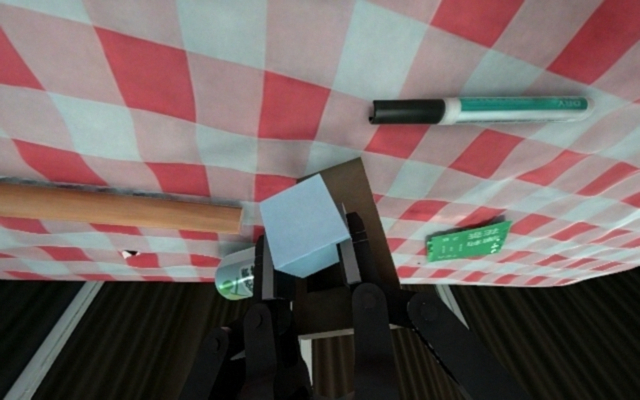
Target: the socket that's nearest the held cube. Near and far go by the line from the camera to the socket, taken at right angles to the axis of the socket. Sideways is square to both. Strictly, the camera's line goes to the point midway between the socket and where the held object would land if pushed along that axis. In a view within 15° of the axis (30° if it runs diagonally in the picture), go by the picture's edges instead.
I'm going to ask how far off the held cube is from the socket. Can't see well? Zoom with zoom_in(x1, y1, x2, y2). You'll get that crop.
zoom_in(260, 170, 410, 320)
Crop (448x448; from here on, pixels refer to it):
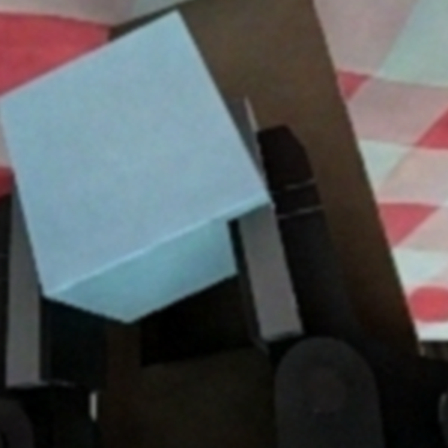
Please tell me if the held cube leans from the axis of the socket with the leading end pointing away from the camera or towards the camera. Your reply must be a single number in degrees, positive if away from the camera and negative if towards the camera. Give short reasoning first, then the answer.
If it were straight, the held cube would be seen about 37° from end-on
It's seen about 23° from end-on
Its tail end leans 37 - 23 = 14° towards the camera, so its leading end points away from the camera
Final answer: 14
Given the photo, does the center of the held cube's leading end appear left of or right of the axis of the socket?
left
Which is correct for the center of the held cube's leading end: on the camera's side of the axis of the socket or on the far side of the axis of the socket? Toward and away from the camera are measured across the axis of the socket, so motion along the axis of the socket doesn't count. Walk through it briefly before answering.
Leading end at [176, 203], socket at [225, 248]
Gap along the axis ≈ 8.5 mm
Pushed straight in, it lands at [192, 221]
Its miss has a component of 42.1 px away from the camera
Scale that way ≈ 4.12 px/mm
Offset = 42.1 / 4.12 = 10.2 mm
Final answer: far side
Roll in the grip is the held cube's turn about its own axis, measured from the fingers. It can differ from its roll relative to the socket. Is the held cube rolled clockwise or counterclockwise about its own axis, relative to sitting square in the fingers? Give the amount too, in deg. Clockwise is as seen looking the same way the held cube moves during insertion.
counterclockwise, 13 degrees
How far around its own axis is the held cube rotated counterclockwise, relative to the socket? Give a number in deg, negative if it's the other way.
14
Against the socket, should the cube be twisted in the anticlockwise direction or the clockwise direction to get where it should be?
clockwise
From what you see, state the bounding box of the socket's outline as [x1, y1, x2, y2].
[137, 143, 343, 369]
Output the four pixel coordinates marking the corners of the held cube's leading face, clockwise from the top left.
[77, 165], [219, 97], [293, 247], [127, 324]
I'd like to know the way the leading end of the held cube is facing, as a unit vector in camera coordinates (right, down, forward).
[0.26, 0.44, 0.86]
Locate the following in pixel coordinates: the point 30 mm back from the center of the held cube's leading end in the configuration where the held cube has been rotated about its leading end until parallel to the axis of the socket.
[108, 121]
